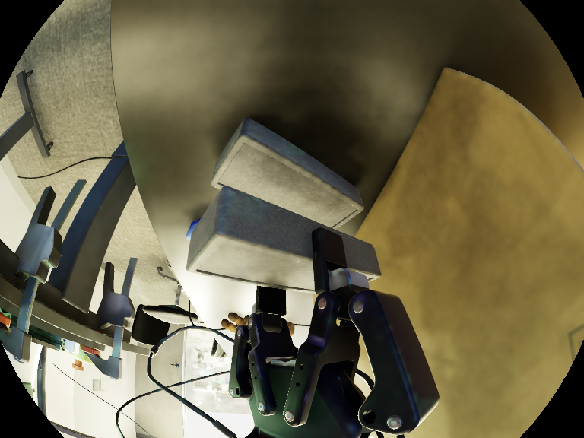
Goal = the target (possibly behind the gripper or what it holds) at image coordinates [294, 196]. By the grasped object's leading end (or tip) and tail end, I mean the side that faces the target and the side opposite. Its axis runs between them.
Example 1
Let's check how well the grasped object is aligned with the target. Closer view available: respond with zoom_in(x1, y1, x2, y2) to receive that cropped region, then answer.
zoom_in(180, 80, 460, 360)
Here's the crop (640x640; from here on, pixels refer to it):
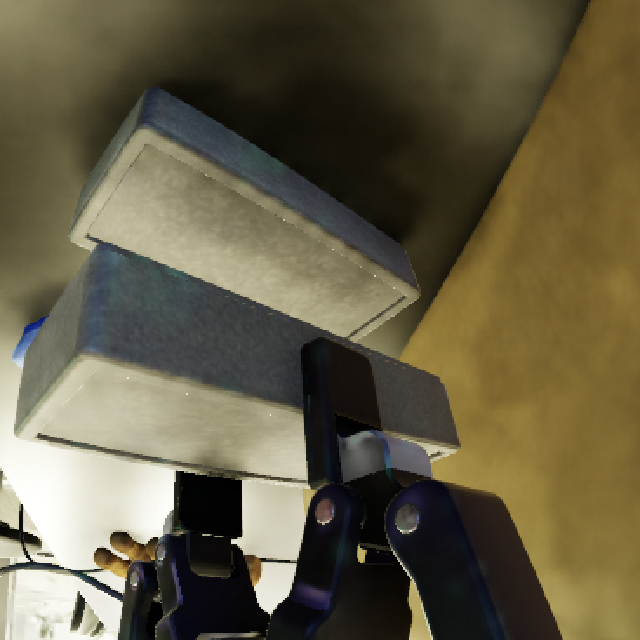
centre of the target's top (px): (262, 267)
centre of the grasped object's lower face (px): (260, 364)
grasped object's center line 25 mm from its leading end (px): (268, 443)
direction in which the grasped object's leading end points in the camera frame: [-0.08, -0.83, 0.55]
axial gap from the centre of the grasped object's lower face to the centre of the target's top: 39.9 mm
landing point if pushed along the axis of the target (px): (251, 268)
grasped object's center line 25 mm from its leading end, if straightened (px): (267, 440)
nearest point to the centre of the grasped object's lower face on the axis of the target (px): (272, 363)

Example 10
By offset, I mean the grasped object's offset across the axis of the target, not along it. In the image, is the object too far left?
Yes

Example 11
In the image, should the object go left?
No

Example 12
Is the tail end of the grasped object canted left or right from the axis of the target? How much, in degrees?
0 deg

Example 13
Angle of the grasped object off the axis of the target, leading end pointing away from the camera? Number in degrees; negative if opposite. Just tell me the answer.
-5

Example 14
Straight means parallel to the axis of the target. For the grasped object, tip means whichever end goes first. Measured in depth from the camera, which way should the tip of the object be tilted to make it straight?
Away from the camera
